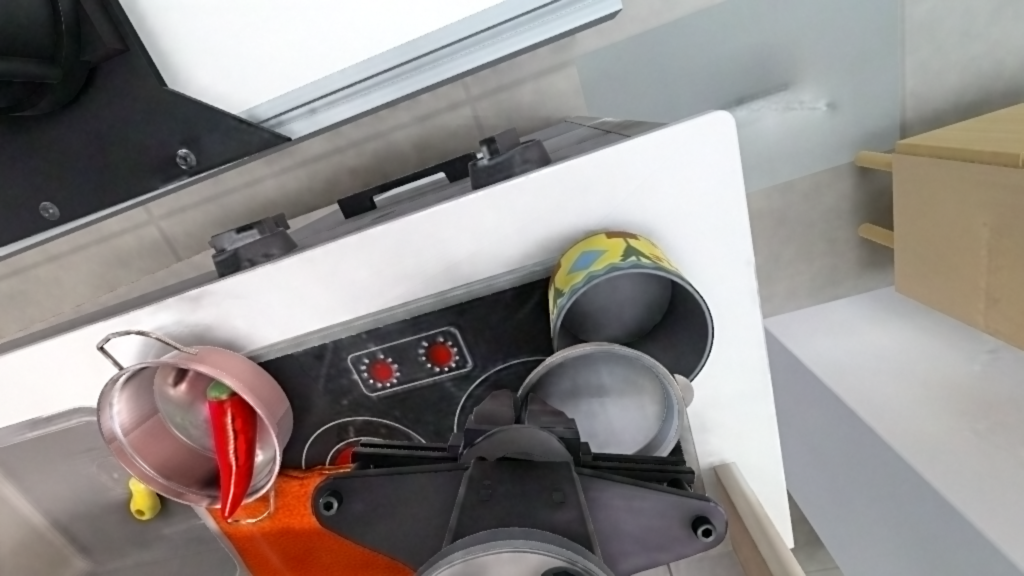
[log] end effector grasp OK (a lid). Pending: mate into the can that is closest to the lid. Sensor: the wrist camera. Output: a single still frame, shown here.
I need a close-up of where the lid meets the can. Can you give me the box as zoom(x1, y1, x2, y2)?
zoom(310, 156, 730, 576)
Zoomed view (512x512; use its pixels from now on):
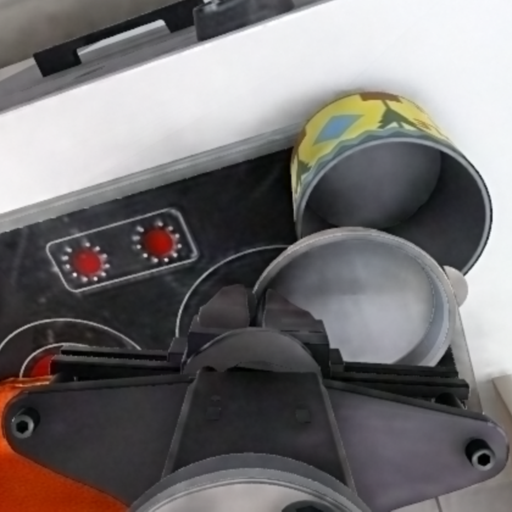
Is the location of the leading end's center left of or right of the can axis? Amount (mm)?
21.1 mm left
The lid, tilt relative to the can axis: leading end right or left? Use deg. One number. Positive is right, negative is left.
-1
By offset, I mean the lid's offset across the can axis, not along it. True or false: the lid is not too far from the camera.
False
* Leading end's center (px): (346, 304)
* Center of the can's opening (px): (392, 227)
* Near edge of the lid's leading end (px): (323, 230)
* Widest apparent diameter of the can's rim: 186 px
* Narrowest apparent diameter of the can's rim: 157 px
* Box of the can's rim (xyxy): [302, 143, 485, 300]
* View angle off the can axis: 32 degrees
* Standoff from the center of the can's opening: 8.6 mm
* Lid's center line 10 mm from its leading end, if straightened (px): (350, 324)
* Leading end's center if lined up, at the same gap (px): (398, 240)
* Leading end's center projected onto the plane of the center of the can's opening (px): (343, 288)
